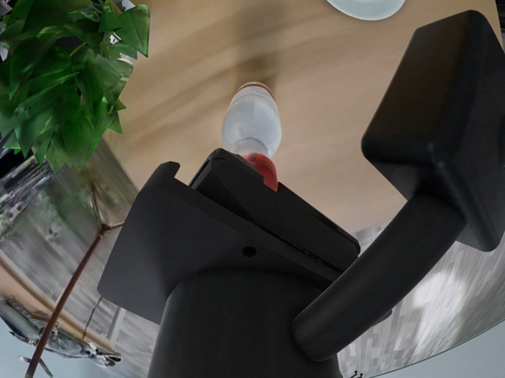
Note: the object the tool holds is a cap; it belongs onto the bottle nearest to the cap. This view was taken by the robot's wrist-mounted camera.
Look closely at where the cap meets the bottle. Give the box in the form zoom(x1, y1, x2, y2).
zoom(220, 110, 320, 210)
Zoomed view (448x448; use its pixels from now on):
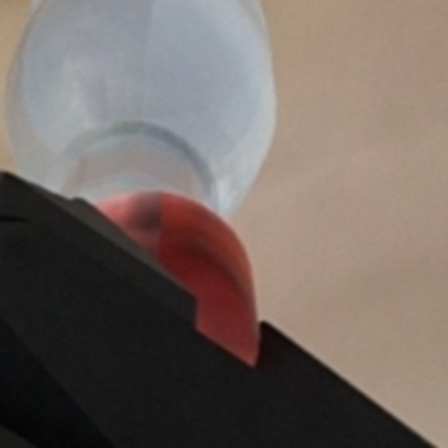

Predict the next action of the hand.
Move the cap 3.8 mm left and 3.7 mm to the far side. Then guide it straight on.
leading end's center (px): (148, 289)
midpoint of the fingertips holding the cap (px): (151, 295)
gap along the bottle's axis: 22.8 mm
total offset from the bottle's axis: 5.3 mm
